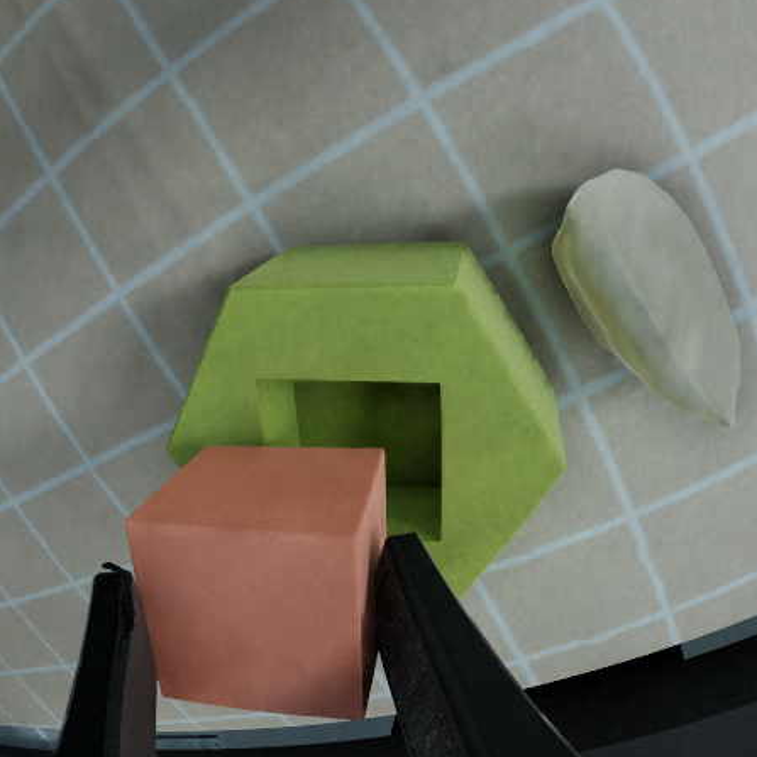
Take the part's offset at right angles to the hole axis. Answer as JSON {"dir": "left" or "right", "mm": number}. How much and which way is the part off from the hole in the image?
{"dir": "left", "mm": 4}

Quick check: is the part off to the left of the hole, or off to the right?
It's off to the left.

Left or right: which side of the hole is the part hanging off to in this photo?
left

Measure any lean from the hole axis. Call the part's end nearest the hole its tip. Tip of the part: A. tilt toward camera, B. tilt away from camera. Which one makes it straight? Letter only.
A

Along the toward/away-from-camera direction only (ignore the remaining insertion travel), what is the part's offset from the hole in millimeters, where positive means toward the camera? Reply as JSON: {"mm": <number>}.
{"mm": -13}
